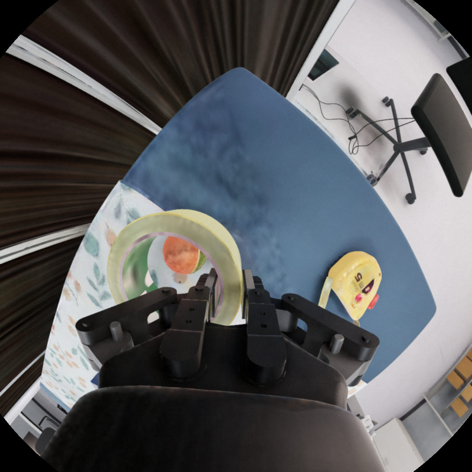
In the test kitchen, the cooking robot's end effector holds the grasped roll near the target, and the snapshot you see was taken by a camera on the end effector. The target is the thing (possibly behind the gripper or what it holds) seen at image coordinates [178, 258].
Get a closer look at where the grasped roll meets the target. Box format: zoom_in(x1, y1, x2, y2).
zoom_in(110, 160, 290, 340)
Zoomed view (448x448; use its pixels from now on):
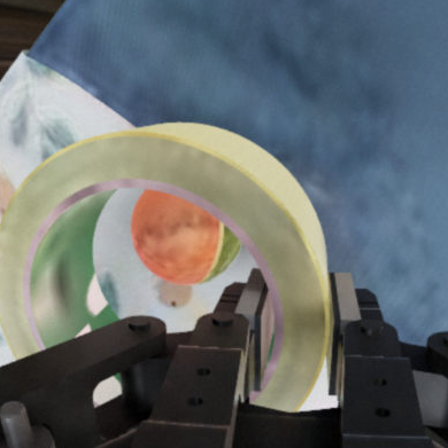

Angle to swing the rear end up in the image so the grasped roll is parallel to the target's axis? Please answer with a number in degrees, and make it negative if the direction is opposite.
-1

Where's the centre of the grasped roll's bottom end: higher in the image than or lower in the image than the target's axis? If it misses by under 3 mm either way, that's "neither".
Lower

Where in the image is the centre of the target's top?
(171, 245)

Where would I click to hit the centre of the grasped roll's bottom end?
(184, 265)

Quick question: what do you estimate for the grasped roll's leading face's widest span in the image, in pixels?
278 px

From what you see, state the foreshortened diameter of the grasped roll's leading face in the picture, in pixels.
252 px

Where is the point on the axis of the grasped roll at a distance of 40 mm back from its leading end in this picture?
(150, 308)

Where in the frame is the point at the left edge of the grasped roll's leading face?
(60, 259)

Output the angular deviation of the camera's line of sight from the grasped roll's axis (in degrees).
24°

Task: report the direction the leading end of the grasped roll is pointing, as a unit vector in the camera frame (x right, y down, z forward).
[0.01, -0.18, 0.98]

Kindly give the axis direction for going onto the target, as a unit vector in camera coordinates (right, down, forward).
[0.02, -0.20, 0.98]

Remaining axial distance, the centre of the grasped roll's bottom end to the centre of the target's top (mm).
10 mm

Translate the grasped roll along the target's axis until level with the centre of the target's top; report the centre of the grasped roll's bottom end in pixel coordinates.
(191, 256)

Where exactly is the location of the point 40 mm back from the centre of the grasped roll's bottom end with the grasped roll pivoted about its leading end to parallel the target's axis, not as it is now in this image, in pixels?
(150, 311)

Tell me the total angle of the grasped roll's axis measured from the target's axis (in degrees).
1°
